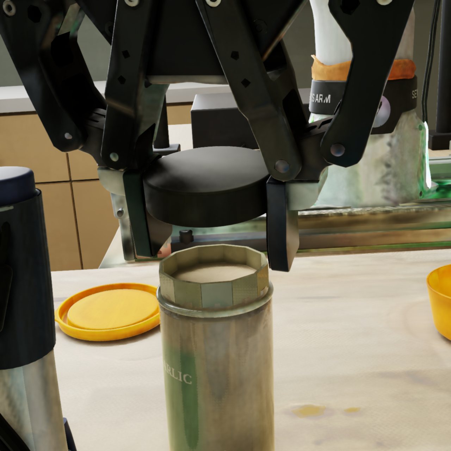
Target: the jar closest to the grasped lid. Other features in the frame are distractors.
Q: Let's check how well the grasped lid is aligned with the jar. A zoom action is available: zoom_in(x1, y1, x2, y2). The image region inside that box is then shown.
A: zoom_in(90, 110, 340, 360)
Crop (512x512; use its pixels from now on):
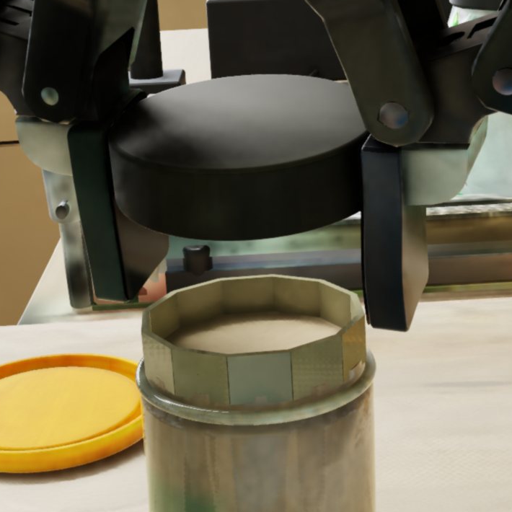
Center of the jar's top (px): (251, 312)
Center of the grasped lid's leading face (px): (251, 184)
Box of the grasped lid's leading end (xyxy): [115, 135, 386, 243]
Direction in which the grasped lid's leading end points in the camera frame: [0.08, 0.90, 0.43]
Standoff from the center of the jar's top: 27.2 mm
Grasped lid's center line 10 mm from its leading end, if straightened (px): (247, 131)
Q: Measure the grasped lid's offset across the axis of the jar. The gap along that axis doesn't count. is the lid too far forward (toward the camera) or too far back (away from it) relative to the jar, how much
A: too far forward, 4.9 mm
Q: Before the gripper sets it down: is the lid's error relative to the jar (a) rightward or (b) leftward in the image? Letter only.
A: a
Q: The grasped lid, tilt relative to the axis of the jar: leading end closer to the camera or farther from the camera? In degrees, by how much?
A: 8° farther
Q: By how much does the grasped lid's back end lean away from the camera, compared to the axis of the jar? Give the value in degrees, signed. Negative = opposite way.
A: -8
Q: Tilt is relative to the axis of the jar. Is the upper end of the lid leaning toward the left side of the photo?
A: Yes
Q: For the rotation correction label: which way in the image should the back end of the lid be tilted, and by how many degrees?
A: Right, 2°
